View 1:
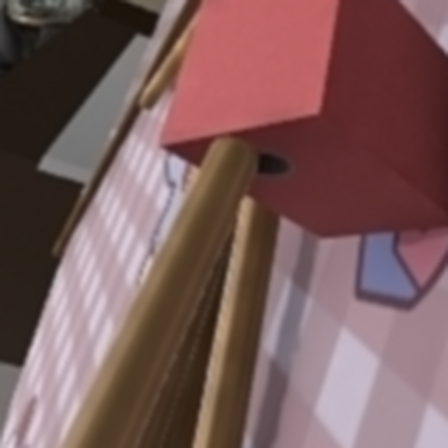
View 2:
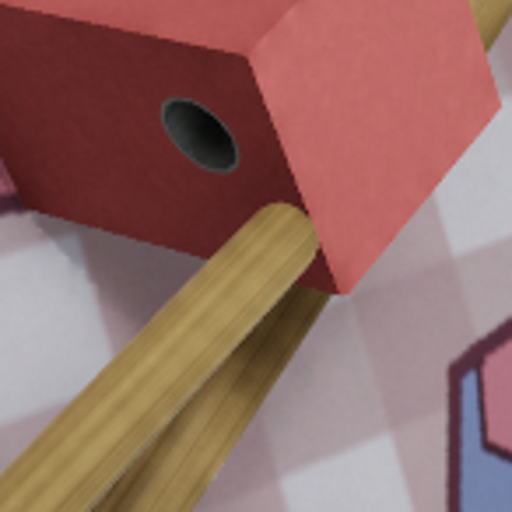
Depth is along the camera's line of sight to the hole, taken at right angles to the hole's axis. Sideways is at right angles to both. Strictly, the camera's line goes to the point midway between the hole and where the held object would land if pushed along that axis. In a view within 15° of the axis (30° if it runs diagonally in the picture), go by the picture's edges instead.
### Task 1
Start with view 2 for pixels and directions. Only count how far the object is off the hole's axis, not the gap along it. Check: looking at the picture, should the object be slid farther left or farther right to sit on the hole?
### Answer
Farther left

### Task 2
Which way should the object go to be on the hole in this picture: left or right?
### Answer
left

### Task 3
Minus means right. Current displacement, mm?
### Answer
-9 mm

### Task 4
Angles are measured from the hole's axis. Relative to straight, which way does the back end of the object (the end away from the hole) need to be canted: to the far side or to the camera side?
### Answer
Far side

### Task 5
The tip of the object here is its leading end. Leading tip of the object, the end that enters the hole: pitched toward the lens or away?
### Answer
Away

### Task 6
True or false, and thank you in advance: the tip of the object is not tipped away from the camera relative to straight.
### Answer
False
